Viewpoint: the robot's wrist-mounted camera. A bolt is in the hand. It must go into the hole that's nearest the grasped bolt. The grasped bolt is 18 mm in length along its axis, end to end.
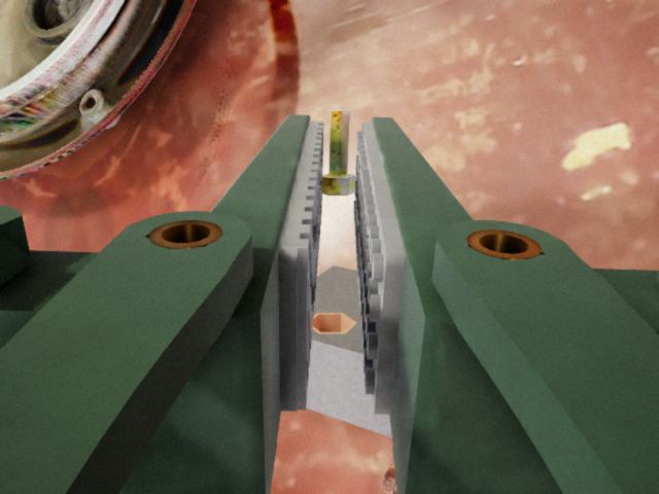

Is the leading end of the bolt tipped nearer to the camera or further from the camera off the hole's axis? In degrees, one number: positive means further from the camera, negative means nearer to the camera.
-5
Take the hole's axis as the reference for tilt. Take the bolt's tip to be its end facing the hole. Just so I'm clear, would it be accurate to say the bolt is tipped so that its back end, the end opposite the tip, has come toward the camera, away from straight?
No
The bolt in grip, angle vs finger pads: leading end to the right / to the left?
right
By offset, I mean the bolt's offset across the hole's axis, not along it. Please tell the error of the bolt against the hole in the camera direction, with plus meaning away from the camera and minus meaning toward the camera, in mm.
+3.1 mm
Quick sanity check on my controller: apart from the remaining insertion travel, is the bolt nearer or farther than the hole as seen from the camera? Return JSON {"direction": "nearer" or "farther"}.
{"direction": "farther"}
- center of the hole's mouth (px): [330, 322]
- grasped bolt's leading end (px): [337, 192]
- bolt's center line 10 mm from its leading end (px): [337, 147]
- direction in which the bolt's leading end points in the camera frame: [0.02, 0.96, 0.27]
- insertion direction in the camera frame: [0.01, 0.94, 0.35]
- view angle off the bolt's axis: 80°
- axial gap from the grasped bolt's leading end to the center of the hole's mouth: 30.7 mm
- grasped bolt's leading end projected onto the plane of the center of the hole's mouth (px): [338, 316]
